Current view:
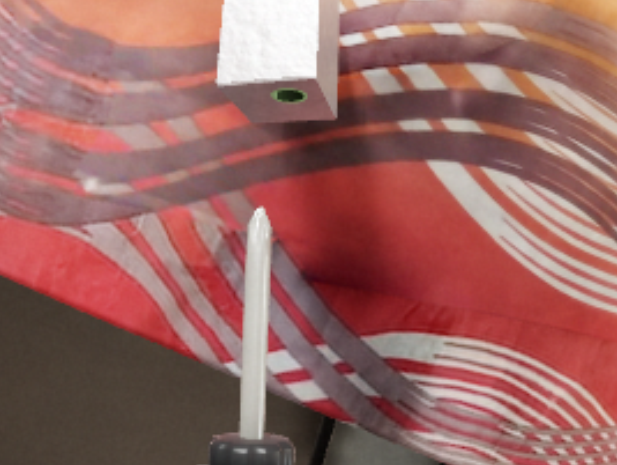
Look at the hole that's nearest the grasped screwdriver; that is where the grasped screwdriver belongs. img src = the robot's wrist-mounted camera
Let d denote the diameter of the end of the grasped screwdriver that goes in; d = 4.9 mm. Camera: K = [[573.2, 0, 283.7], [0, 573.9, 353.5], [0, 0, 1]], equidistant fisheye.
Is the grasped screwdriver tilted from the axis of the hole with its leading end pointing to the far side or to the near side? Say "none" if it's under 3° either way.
none
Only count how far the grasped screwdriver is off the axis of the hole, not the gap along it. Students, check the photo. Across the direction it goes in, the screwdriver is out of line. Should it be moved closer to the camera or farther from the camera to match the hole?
Closer
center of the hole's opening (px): [289, 95]
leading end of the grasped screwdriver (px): [260, 207]
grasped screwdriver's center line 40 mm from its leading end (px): [251, 412]
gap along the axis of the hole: 22.7 mm
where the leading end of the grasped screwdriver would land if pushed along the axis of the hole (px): [266, 101]
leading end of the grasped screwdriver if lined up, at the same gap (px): [284, 204]
